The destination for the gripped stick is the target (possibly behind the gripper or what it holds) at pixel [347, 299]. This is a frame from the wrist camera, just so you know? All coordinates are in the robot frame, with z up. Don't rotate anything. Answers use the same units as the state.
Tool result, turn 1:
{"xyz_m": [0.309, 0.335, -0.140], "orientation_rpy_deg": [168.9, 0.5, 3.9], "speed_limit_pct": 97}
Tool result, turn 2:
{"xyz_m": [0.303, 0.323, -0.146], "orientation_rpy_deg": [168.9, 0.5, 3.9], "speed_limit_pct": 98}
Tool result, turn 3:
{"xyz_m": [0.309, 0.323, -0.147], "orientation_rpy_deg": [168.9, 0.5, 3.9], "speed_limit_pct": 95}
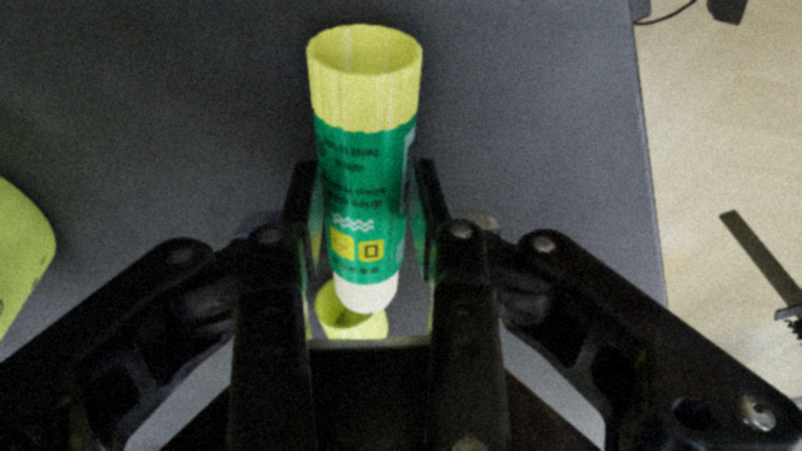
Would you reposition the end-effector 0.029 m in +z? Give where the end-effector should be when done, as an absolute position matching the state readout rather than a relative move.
[0.309, 0.323, -0.118]
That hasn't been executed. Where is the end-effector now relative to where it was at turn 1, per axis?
[0.000, -0.012, -0.007]
